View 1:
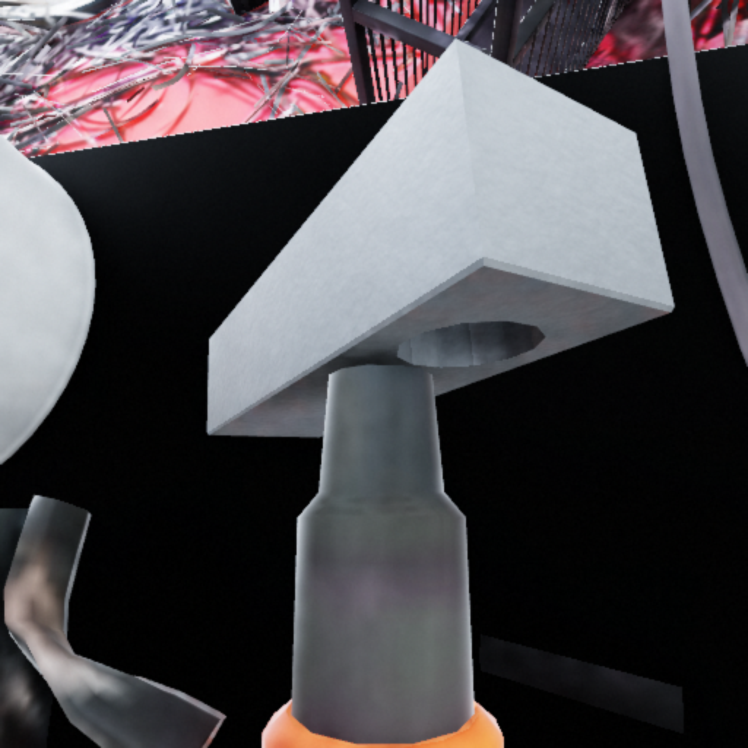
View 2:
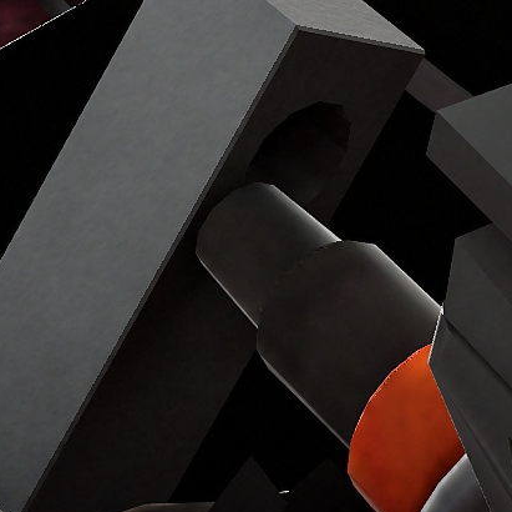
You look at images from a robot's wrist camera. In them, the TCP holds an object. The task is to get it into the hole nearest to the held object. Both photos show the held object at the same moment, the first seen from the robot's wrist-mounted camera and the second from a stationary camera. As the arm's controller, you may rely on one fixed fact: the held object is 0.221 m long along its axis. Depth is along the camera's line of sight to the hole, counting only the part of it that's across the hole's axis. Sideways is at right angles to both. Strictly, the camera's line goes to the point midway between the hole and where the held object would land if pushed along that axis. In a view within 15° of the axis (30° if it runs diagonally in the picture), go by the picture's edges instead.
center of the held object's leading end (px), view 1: (380, 378)
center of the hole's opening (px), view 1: (469, 347)
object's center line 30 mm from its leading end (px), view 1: (381, 620)
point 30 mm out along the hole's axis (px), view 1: (497, 598)
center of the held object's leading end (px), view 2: (238, 225)
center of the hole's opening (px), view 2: (296, 161)
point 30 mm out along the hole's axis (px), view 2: (448, 288)
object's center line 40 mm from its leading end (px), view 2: (427, 410)
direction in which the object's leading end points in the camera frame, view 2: [-0.60, -0.57, 0.56]
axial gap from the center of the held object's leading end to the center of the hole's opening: 2.4 mm
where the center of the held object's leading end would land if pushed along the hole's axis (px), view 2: (226, 215)
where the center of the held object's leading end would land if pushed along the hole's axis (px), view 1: (379, 361)
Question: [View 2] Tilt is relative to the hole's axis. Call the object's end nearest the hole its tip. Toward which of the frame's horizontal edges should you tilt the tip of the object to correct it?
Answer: Toward the bottom edge
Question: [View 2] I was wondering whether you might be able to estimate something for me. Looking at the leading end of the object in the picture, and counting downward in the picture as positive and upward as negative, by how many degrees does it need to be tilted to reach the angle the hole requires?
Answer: +3°
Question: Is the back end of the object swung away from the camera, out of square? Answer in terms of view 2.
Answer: No
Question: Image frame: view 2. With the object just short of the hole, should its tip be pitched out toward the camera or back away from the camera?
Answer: Out toward the camera
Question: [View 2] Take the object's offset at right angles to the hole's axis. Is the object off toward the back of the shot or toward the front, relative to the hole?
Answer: Toward the front
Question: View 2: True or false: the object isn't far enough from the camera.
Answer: True
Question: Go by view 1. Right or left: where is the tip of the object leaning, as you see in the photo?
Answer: right
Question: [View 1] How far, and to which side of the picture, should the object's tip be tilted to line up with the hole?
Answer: 3° to the left
